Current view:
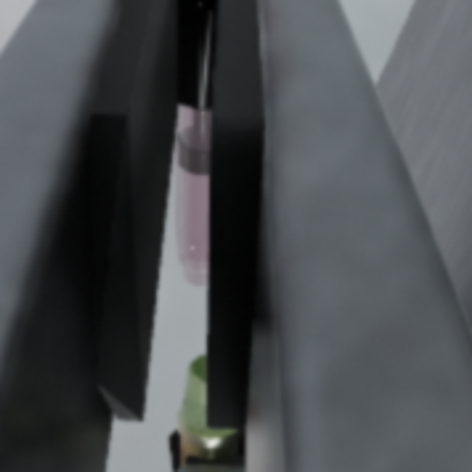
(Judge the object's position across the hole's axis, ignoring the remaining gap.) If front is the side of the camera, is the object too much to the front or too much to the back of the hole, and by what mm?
Too much to the front, 4 mm.
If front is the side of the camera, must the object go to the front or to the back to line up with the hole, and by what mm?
To the back, 4 mm.
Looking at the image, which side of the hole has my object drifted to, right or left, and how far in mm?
Left, 2 mm
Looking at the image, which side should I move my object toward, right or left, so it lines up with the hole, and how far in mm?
Right, 2 mm
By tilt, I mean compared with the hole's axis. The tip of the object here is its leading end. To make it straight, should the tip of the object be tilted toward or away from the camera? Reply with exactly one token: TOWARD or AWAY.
TOWARD
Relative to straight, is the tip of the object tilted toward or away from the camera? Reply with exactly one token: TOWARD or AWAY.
AWAY
